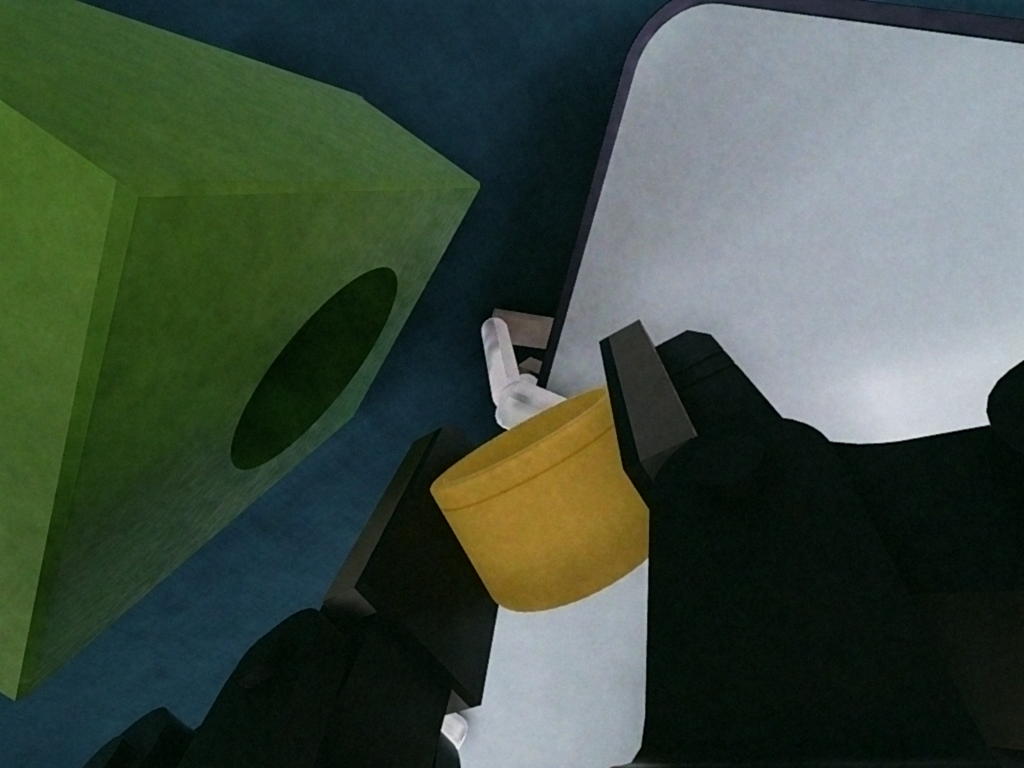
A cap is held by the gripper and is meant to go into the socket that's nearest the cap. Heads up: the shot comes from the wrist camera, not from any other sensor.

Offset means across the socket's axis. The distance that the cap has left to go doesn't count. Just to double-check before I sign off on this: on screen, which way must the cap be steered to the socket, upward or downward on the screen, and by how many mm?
Downward, 8 mm
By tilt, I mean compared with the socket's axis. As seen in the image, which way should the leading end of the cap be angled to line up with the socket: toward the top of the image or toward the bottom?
bottom
